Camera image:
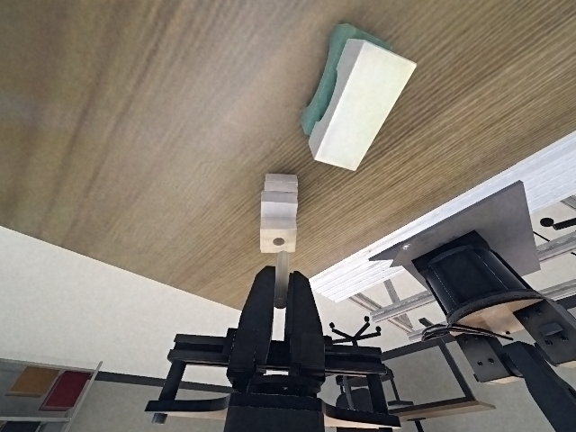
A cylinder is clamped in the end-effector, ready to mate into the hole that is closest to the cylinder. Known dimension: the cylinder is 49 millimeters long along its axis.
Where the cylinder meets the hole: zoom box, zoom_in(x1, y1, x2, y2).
zoom_in(230, 220, 330, 320)
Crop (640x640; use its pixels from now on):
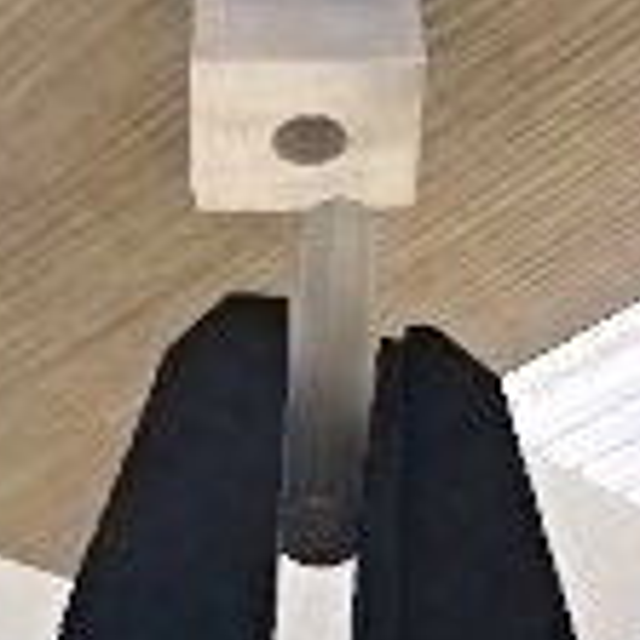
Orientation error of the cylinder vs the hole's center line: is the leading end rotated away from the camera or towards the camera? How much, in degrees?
Away, 17°
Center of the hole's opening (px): [310, 141]
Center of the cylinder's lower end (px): [341, 225]
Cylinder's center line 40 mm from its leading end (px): [325, 463]
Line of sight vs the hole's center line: 48°
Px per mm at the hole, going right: 7.6
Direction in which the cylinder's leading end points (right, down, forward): [0.02, -0.41, 0.91]
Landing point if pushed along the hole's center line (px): [336, 145]
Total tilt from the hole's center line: 18°
